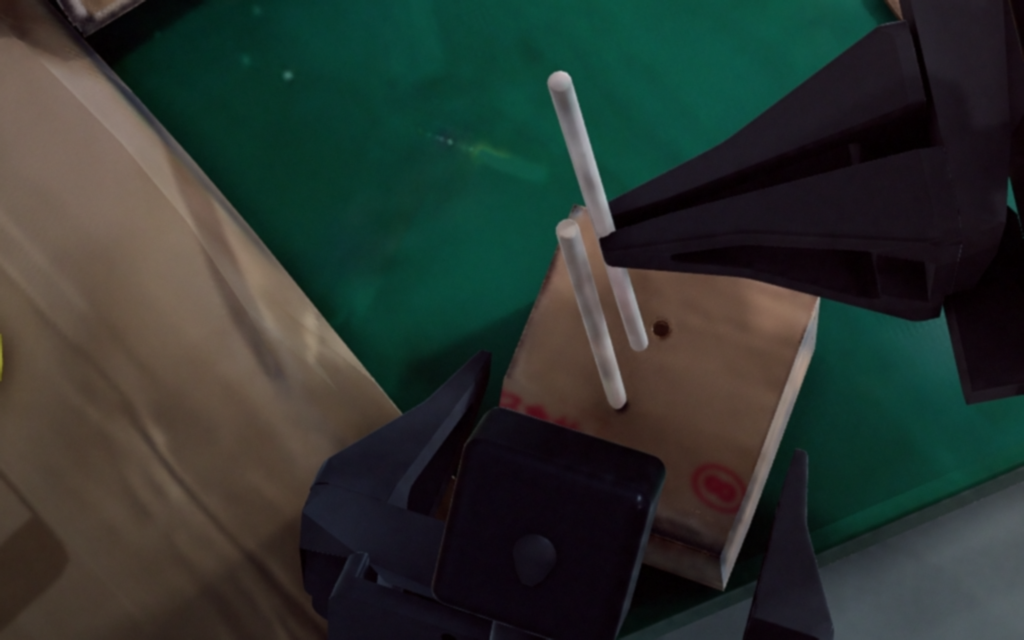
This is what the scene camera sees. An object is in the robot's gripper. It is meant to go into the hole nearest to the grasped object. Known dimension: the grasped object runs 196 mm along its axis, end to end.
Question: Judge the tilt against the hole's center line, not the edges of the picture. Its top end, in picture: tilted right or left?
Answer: left

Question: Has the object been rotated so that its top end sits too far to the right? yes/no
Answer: no

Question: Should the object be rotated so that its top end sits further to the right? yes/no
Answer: yes

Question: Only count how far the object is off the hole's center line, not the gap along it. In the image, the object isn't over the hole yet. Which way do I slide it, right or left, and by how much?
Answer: Right, 5.8 mm

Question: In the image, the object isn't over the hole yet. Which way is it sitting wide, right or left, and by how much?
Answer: Left, 5.8 mm

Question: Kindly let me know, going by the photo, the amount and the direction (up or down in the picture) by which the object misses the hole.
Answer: Down, 6.9 mm
